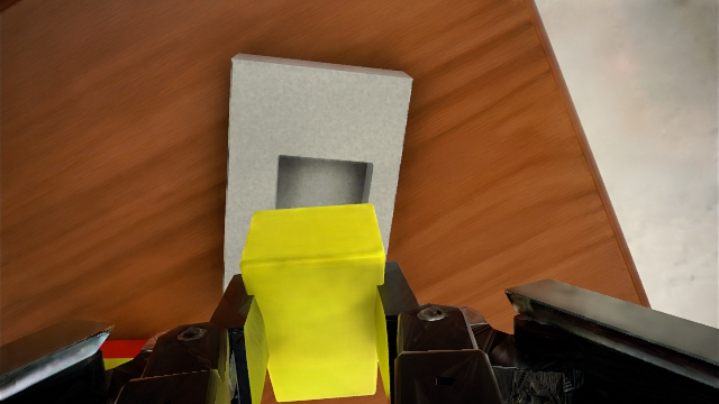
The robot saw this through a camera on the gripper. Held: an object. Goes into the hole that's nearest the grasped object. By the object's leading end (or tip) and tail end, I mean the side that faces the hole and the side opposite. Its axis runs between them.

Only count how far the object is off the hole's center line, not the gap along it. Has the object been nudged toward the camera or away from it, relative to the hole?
Toward it
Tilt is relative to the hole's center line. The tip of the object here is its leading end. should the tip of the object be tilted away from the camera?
yes
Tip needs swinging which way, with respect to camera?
Away from the camera.
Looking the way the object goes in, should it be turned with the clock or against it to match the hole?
With it
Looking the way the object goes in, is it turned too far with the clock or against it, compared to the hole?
Against it
